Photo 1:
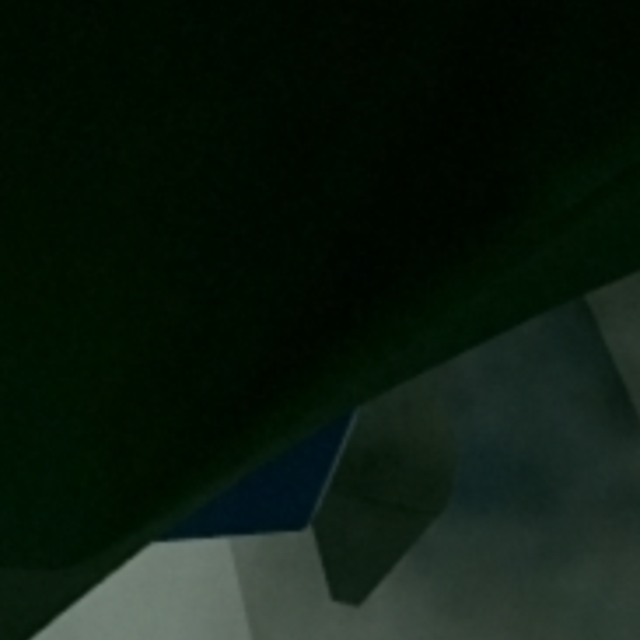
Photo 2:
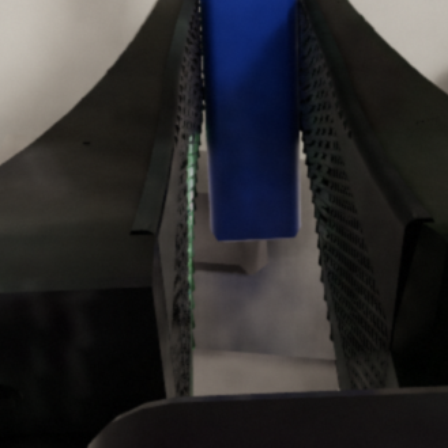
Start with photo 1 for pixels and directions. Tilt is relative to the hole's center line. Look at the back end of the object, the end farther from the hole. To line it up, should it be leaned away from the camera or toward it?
Toward it

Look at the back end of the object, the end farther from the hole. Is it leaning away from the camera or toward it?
Away

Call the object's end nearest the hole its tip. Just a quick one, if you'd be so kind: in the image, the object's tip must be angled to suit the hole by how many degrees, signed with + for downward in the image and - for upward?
+15°

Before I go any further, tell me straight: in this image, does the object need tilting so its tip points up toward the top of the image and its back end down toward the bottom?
No

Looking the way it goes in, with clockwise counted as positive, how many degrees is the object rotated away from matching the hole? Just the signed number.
-2

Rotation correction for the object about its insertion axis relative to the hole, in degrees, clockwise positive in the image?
+2

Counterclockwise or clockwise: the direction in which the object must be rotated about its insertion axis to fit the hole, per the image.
clockwise

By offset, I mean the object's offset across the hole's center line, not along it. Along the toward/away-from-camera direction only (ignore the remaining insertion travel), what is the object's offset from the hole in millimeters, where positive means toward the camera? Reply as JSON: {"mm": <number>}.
{"mm": -4.5}

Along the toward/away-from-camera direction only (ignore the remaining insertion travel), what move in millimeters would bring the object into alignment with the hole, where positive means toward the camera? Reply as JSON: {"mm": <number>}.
{"mm": 4.5}

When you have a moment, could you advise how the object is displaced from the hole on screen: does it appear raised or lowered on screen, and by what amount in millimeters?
Raised, 3.8 mm

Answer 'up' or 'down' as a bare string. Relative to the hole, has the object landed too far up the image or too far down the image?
up
